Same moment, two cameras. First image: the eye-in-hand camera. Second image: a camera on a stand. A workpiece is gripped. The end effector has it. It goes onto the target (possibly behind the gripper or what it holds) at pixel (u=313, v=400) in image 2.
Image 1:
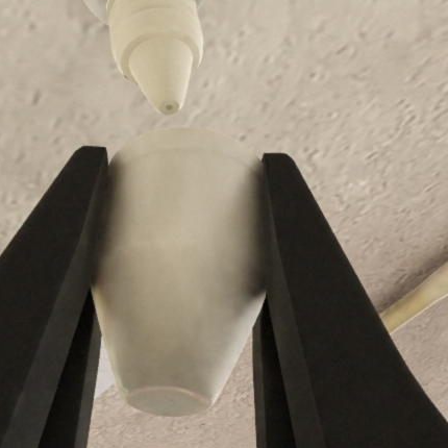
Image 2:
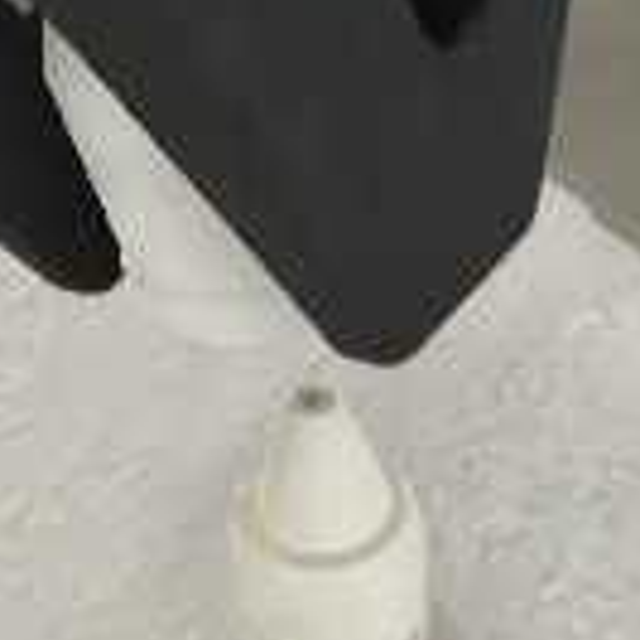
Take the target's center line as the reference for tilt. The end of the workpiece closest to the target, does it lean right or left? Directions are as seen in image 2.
It leans right.
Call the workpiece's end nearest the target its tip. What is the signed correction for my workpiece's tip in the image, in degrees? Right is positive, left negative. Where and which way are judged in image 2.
-12°
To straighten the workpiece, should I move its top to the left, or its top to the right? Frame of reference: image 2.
Top to the right
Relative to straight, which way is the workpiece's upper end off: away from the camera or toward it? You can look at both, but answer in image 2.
Its upper end is off away from the camera.
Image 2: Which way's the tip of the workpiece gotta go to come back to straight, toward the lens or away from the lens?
Away
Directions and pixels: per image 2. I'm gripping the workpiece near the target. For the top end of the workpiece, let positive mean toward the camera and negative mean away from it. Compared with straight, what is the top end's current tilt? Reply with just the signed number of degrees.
-9
